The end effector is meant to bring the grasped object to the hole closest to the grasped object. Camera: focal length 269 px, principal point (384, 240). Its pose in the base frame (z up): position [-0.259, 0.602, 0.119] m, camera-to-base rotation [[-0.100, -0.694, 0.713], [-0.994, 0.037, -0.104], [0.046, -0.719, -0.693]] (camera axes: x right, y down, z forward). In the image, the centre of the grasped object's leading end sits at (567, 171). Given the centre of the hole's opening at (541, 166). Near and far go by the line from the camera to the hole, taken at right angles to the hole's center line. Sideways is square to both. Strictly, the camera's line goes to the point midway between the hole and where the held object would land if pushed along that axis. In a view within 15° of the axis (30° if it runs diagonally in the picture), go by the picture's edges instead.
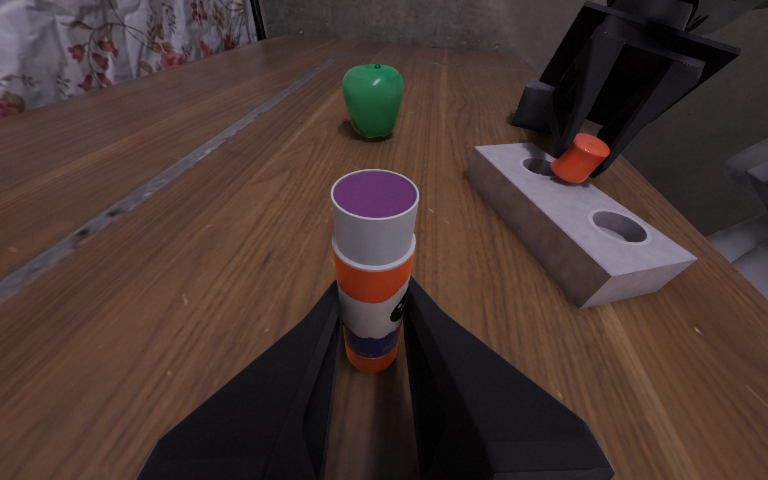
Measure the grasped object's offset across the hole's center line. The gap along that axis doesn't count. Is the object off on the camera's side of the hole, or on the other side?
the camera's side
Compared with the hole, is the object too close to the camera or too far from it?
Too close
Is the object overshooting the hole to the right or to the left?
right
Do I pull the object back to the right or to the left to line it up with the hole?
left
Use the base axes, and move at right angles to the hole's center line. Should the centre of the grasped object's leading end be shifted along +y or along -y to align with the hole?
+y
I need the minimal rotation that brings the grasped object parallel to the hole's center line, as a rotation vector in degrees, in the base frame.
[-5, 11, 0]
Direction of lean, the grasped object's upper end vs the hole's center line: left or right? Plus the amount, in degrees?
right, 11.0°
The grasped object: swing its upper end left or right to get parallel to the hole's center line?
left
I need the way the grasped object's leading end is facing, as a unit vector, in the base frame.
[0.19, 0.08, -0.98]
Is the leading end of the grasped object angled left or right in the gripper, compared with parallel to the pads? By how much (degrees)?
left, 0.2°
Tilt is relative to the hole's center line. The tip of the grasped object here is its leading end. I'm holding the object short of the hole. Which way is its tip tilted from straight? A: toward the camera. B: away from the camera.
B
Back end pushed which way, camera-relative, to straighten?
Away from the camera.
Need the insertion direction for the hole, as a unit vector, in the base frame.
[0.00, 0.00, -1.00]
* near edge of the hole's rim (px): (537, 173)
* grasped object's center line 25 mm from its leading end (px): (591, 143)
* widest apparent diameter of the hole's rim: 40 px
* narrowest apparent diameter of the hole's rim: 16 px
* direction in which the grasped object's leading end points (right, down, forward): [-0.15, 0.57, 0.81]
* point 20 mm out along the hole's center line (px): (552, 143)
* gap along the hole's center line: 5.4 mm
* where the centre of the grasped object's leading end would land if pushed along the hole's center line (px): (563, 177)
